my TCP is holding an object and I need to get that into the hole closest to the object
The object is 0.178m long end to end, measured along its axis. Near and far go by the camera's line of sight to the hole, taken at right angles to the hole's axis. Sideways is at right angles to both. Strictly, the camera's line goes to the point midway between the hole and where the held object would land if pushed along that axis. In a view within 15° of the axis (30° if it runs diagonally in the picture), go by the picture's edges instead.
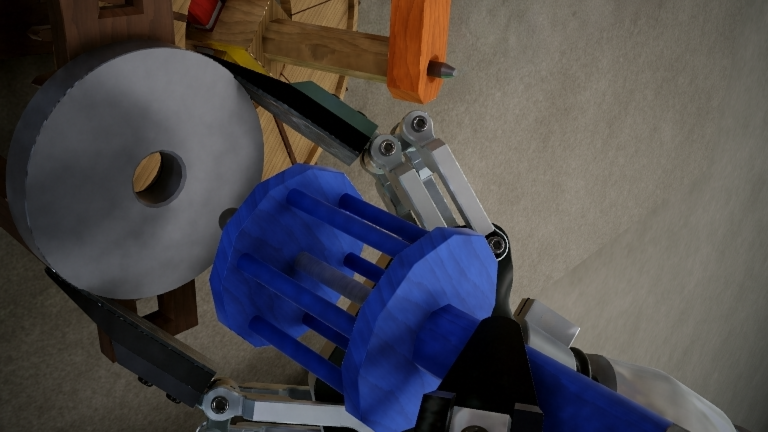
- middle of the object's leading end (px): [224, 216]
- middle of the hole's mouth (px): [160, 179]
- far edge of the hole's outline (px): [180, 190]
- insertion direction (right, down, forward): [-0.72, -0.33, 0.61]
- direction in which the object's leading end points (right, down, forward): [-0.74, -0.35, 0.57]
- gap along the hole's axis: 30.7 mm
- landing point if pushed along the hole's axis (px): [166, 183]
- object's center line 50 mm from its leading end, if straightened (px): [345, 285]
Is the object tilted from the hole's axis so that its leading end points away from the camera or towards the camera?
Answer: towards
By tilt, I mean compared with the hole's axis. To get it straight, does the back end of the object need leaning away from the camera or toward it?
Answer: Toward the camera
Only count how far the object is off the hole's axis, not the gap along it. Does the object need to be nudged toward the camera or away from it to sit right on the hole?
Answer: Toward it
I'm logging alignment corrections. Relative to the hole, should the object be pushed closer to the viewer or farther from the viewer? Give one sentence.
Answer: It should be pushed closer to the viewer.
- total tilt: 3.1°
